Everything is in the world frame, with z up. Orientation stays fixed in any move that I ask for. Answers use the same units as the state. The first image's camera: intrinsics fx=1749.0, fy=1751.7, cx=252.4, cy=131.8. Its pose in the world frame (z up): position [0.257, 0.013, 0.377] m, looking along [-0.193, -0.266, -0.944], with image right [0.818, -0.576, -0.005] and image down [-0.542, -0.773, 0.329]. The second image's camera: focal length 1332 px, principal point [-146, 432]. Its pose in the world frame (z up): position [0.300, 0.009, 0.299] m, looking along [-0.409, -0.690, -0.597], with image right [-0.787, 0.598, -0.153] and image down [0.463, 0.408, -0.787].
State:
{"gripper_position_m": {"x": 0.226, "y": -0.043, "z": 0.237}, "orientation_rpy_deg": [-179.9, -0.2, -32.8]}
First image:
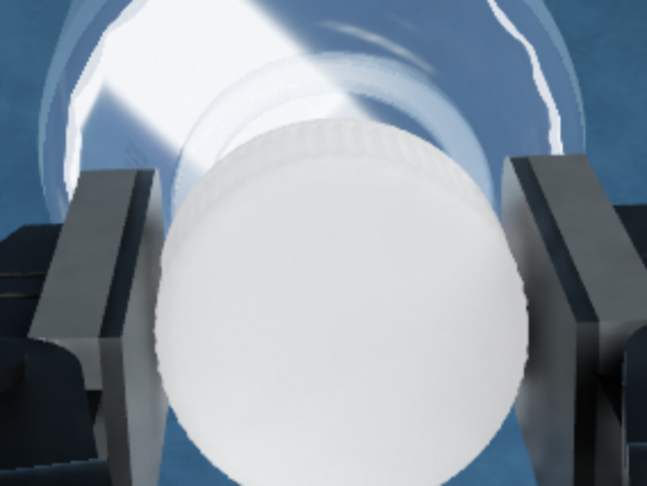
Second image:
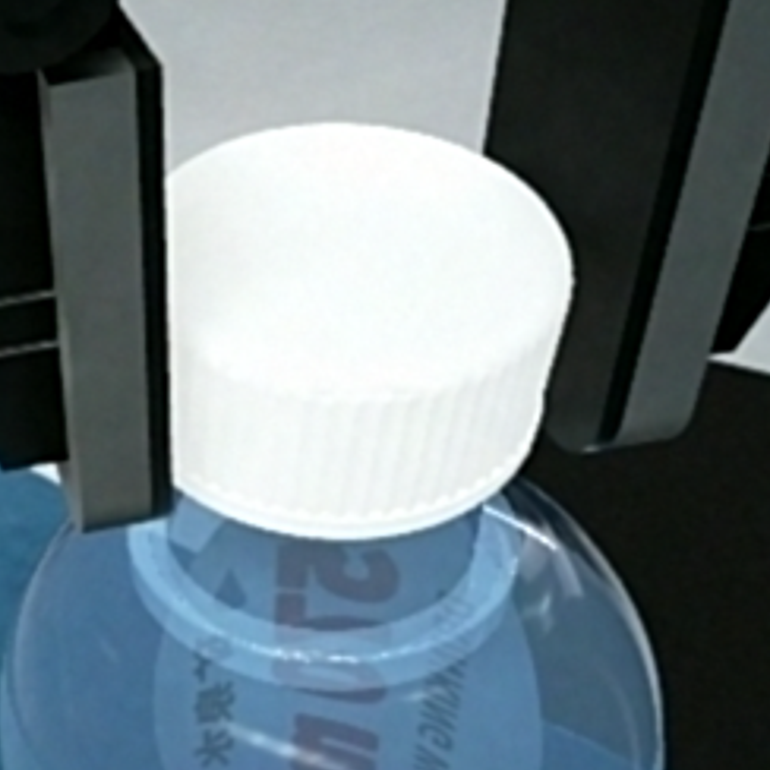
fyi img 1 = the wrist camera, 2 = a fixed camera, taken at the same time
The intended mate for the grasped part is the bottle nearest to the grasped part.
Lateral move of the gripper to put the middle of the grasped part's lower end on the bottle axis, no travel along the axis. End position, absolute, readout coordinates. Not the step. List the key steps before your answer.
Now at {"x": 0.226, "y": -0.043, "z": 0.237}
Move by {"x": 0.001, "y": 0.002, "z": 0.000}
x: 0.226 + 0.001 = 0.227
y: -0.043 + 0.002 = -0.041
z: 0.237 + 0.000 = 0.237
Final answer: {"x": 0.227, "y": -0.041, "z": 0.237}
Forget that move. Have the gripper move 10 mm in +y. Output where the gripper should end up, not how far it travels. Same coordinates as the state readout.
{"x": 0.226, "y": -0.033, "z": 0.237}
